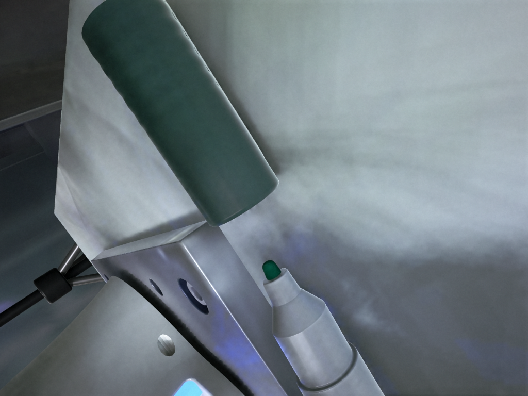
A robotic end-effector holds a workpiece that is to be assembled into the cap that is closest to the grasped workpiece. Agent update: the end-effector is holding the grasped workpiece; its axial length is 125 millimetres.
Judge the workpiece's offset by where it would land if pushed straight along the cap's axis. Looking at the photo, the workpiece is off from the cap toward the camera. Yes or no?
No
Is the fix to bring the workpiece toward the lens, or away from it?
Toward the lens, 9.7 mm.
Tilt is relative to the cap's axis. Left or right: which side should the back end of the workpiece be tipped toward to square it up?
Right
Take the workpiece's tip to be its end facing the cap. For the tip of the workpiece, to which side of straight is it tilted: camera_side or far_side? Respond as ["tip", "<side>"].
["tip", "far_side"]
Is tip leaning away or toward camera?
away
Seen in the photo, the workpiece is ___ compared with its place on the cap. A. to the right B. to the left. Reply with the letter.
B
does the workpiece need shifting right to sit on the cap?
yes
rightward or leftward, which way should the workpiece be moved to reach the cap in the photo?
rightward
